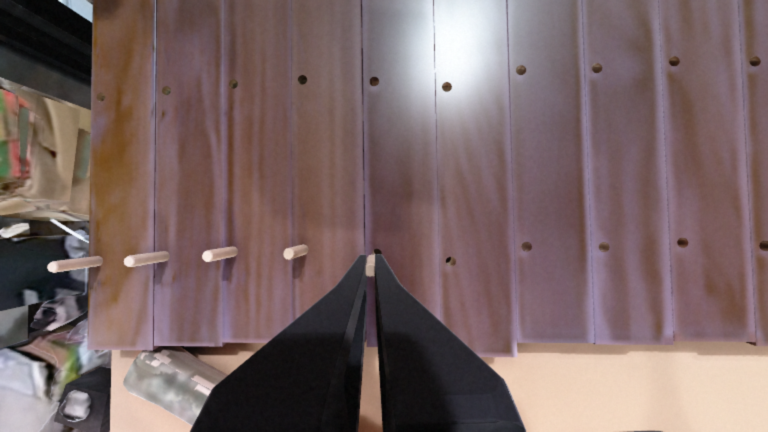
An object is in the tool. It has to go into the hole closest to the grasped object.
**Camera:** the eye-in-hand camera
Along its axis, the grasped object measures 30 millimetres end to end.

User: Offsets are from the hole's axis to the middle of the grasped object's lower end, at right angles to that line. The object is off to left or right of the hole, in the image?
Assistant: Left
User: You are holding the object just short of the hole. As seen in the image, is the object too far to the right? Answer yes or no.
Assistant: No
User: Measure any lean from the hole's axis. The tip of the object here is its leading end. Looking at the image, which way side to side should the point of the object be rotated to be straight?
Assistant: Right
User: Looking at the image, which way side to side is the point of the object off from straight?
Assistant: Left
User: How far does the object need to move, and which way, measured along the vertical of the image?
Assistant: 3 mm toward the top
